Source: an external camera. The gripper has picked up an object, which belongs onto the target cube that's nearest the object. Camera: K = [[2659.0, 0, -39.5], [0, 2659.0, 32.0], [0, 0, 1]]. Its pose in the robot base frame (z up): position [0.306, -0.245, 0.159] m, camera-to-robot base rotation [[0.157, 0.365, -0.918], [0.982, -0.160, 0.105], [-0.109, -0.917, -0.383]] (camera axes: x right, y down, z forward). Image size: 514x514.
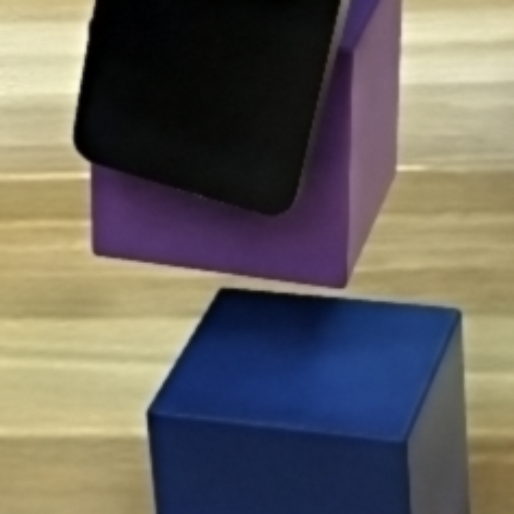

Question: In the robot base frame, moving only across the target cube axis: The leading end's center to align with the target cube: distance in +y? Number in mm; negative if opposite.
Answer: 2.0

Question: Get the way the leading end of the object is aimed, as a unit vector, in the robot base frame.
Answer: [-0.03, -0.07, -1.00]

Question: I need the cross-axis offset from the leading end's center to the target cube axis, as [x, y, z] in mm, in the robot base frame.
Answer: [12.7, 2.0, 0.0]

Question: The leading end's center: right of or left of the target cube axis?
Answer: left

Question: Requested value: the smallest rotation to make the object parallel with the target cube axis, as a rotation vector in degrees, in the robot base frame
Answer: [4, -2, 0]

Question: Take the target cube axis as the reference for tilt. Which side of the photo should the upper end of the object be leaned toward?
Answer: The left.

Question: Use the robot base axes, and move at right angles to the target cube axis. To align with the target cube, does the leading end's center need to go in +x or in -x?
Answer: +x

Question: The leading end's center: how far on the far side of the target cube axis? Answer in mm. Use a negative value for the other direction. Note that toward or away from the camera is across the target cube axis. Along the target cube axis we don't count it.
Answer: 11.9

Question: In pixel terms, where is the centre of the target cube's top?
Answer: (306, 356)

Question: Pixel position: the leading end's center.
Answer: (247, 215)

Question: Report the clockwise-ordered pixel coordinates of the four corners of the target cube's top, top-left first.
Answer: (218, 283), (464, 305), (406, 439), (141, 410)

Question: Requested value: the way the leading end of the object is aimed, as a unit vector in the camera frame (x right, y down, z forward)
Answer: [0.04, 0.91, 0.40]

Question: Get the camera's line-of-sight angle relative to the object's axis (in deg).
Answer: 62.2°

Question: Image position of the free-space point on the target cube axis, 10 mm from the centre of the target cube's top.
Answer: (300, 267)

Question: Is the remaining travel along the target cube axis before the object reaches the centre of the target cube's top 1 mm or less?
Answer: no

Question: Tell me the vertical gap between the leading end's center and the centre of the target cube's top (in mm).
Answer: 9.9 mm

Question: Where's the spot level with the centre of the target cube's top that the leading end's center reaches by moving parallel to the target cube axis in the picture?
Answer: (254, 301)

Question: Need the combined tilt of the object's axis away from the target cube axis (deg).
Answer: 4.4°
